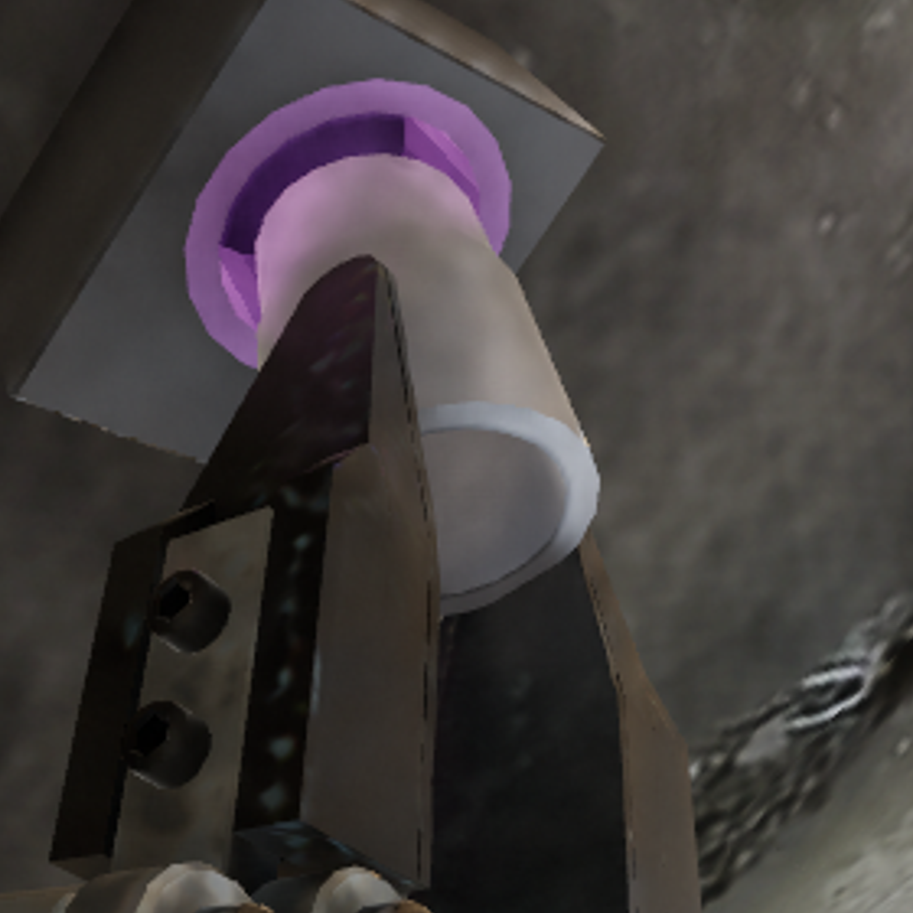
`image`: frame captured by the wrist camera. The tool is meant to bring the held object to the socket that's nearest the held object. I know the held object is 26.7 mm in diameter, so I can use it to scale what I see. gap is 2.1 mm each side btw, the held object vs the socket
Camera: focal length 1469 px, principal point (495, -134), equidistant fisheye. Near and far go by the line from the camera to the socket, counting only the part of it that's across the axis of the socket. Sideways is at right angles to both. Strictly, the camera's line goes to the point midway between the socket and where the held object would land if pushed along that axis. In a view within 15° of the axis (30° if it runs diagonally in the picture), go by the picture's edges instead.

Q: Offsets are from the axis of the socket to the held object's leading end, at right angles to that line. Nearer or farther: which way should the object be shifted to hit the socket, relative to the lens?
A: Farther
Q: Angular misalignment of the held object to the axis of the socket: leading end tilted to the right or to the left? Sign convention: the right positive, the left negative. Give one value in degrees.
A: 12
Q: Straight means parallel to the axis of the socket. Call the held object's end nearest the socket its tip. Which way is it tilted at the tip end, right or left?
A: right
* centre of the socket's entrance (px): (353, 238)
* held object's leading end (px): (367, 248)
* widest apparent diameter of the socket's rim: 277 px
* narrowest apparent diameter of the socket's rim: 221 px
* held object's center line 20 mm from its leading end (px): (402, 369)
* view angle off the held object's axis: 37°
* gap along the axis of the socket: 6.9 mm
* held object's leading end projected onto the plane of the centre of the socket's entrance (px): (345, 218)
